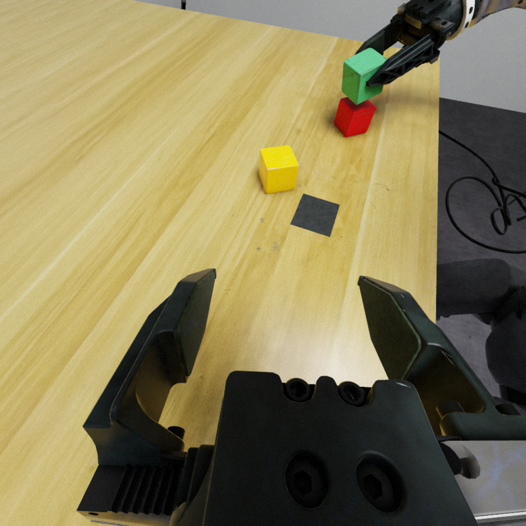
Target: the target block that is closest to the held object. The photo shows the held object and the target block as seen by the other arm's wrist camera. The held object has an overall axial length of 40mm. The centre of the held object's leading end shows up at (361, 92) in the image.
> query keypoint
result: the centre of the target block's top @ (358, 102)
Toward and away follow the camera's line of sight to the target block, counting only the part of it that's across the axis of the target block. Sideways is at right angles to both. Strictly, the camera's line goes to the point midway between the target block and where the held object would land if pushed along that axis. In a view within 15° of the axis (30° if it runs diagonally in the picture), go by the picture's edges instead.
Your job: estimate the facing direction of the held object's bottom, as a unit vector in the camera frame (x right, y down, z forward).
[0.22, 0.38, 0.90]
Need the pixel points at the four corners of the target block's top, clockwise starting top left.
(340, 97), (362, 93), (377, 107), (354, 112)
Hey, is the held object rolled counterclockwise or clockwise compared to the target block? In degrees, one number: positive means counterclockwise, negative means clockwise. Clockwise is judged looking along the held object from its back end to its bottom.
2
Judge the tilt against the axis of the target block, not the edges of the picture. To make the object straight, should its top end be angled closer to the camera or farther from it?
It should be angled farther from the camera.
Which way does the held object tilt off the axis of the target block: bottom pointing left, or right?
right
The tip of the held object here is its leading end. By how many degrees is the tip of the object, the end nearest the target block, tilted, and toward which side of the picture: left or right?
11° to the right
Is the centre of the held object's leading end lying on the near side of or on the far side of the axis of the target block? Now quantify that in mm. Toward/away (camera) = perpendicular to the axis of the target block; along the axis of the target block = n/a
Can't tell exactly from this view: somewhere between 16.0 mm to the near side and 4.0 mm to the near side. I'd look again from closer, or from another side.
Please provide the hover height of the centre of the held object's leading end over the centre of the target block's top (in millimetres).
17.0 mm
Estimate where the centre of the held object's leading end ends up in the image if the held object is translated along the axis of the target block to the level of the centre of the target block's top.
(356, 104)
